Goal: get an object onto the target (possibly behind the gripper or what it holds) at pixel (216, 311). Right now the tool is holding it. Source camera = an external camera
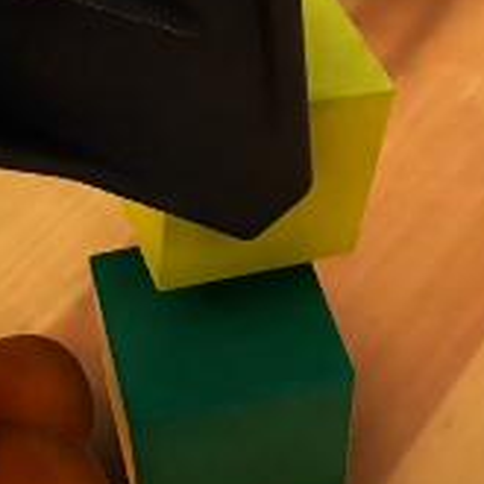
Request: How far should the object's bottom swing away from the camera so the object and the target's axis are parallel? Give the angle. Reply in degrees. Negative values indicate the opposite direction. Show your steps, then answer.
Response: If it were straight, the object would be seen about 45° from end-on
It's seen about 46° from end-on
Its back end leans 46 - 45 = 1° farther from the camera, so its bottom points closer to the camera
=> 1

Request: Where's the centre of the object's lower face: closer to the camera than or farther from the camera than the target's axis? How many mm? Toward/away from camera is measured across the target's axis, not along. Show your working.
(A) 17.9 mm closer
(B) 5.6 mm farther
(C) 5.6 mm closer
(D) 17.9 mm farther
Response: Bottom at (222, 197), target at (216, 311)
Gap along the axis ≈ 3.1 mm
Pushed straight on, it lands at (222, 213)
Its miss has a component of 98.5 px farther from the camera
Scale that way ≈ 5.49 px/mm
Offset = 98.5 / 5.49 = 17.9 mm
=> D

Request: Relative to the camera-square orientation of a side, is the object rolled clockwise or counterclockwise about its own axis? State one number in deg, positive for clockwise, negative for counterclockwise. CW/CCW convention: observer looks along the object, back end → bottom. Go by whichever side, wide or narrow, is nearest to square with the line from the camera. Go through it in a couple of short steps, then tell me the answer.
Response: Across its bottom, its midline runs from (124, 215) to (315, 180)
Square to the camera, that would run from (121, 183) to (323, 211)
So it's rolled about 25° counterclockwise
=> -25

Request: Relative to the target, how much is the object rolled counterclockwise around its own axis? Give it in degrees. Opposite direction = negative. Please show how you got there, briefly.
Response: Across its bottom, its midline runs from (124, 215) to (315, 180)
Matched to the target, that would run from (121, 207) to (318, 187)
So it's rolled about 6° counterclockwise
=> 6

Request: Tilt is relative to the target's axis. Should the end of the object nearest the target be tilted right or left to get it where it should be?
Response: right

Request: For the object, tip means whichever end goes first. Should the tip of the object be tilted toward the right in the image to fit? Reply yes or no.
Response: yes
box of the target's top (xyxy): [86, 212, 359, 426]
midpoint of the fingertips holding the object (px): (263, 118)
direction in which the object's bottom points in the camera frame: [-0.11, 0.68, 0.72]
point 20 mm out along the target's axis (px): (212, 205)
